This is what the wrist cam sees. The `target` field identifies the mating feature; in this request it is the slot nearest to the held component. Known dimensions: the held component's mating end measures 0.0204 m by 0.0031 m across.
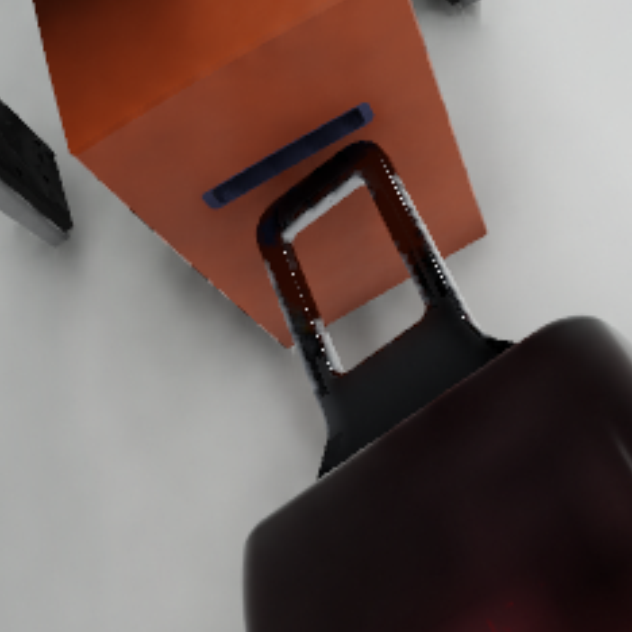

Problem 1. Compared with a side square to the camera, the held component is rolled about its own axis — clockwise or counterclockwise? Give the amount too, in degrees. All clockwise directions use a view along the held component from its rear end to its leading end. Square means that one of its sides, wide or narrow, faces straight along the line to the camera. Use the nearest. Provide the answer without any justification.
counterclockwise, 18.9°
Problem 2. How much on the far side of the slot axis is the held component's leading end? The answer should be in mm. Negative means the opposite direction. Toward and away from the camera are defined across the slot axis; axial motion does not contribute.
4.5
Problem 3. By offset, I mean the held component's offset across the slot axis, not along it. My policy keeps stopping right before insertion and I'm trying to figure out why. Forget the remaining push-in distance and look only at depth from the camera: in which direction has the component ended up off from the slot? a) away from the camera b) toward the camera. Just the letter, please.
a
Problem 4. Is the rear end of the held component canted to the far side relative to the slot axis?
no
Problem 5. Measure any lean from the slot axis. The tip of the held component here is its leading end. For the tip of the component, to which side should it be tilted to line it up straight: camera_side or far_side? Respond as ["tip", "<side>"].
["tip", "camera_side"]
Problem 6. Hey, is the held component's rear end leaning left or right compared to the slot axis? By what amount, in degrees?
left, 2.3°
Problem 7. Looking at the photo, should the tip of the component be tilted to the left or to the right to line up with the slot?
To the left.
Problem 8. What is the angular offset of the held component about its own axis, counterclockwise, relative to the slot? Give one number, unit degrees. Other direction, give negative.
12.9
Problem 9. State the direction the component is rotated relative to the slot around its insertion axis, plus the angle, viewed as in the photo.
counterclockwise, 12.9°
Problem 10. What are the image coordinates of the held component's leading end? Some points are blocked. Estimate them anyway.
(312, 178)
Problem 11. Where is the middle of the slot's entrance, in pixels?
(288, 156)
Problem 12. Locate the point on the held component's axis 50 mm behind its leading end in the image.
(470, 515)
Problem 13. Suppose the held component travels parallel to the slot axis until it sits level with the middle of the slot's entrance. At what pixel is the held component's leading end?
(307, 169)
